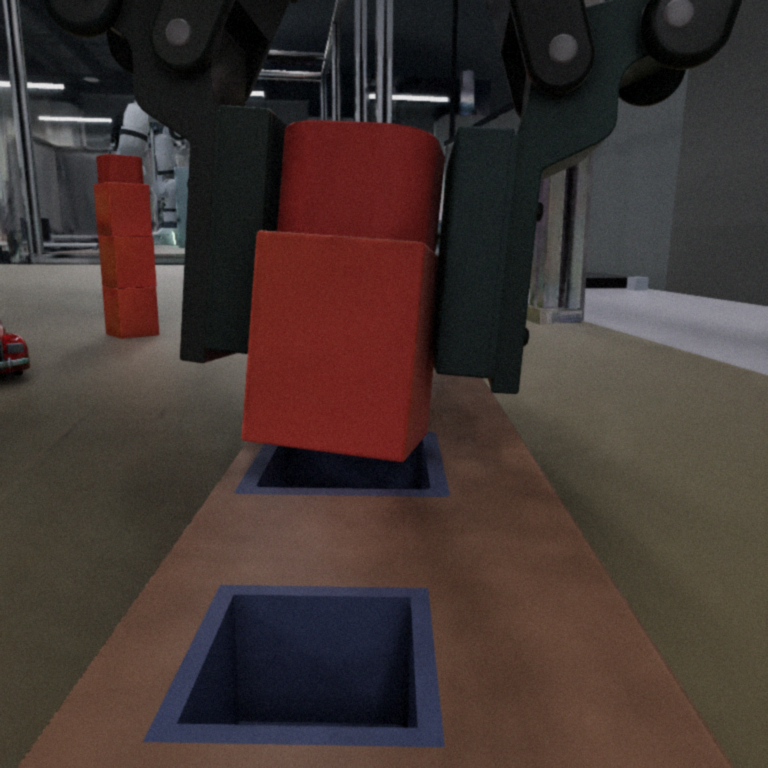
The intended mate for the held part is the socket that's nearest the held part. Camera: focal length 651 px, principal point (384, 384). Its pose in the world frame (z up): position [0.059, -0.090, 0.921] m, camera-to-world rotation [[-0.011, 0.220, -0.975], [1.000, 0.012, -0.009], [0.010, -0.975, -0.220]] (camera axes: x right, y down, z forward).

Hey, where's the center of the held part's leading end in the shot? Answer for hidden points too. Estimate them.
(342, 437)
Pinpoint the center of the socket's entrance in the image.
(348, 458)
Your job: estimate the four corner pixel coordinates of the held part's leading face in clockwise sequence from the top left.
(239, 440), (295, 417), (427, 434), (404, 462)
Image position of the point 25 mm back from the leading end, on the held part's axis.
(353, 315)
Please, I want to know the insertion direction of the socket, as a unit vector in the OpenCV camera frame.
[-0.01, 0.98, 0.22]
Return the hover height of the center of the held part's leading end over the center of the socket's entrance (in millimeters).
5.0
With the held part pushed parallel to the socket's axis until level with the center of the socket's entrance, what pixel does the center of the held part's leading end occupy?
(342, 460)
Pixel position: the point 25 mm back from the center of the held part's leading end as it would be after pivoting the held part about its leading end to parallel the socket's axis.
(341, 315)
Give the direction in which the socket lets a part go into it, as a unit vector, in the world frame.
[0.00, 0.00, -1.00]
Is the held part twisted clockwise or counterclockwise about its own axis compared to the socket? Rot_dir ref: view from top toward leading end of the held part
Clockwise
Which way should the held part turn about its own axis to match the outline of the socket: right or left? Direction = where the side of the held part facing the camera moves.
Right
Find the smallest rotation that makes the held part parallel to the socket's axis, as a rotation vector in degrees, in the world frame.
[5, 7, 0]
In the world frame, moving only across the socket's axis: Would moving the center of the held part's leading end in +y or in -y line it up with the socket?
+y
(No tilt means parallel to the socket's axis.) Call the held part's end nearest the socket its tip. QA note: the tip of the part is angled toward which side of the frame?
Left
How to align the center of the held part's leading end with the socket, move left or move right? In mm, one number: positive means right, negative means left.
1.3
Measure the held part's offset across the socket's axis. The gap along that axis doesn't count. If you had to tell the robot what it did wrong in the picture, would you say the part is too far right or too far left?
I'd say it's too far left.
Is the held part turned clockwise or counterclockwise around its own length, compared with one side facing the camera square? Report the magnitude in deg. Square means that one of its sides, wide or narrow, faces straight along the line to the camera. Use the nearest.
14.0° clockwise
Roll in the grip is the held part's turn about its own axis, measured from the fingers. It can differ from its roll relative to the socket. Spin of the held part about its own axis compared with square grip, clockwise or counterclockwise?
Clockwise
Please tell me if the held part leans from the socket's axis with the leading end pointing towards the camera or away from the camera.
Towards
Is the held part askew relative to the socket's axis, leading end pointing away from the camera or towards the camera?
Towards
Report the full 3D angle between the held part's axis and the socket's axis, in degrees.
8.3
